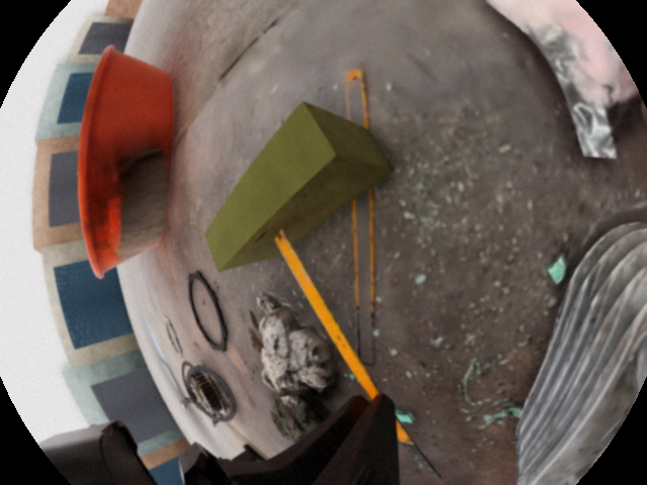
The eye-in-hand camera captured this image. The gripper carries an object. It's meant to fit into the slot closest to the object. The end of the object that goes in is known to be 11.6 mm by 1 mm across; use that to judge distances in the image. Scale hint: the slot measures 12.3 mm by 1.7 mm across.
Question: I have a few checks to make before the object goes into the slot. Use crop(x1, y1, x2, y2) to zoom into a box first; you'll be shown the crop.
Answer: crop(210, 190, 330, 310)
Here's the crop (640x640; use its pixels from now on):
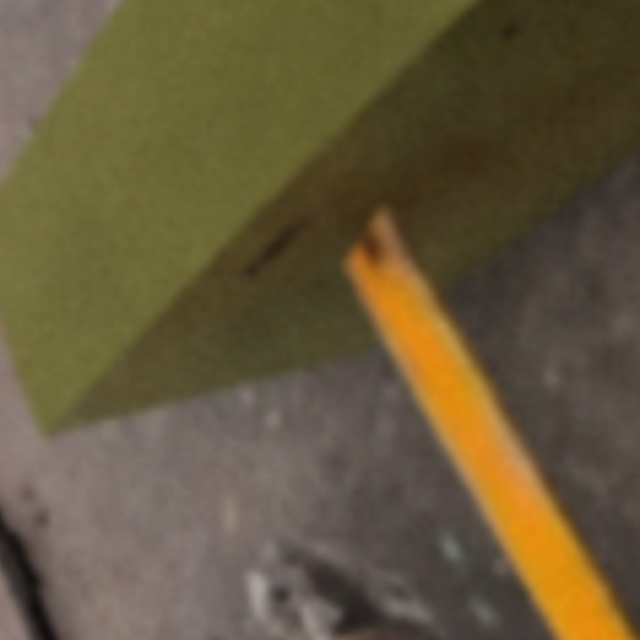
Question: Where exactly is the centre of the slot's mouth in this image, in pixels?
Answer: [279, 244]
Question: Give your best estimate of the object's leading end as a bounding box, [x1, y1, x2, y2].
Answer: [341, 203, 391, 263]
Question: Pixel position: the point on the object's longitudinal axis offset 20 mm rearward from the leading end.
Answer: [473, 424]
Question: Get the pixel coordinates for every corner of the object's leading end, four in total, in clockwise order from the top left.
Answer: [381, 206], [391, 203], [349, 260], [341, 263]
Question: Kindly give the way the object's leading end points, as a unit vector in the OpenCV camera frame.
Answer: [-0.51, -0.85, 0.16]
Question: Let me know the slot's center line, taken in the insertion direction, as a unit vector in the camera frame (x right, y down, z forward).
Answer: [-0.43, -0.89, 0.17]
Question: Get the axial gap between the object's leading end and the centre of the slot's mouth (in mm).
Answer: 2.6
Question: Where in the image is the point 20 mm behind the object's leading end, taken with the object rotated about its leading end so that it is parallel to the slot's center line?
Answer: [456, 433]
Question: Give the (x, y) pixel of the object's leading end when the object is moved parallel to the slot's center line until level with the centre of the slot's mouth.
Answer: [354, 209]
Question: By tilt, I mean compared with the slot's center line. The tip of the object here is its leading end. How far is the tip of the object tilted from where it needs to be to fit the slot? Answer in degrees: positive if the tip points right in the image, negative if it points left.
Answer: -5°
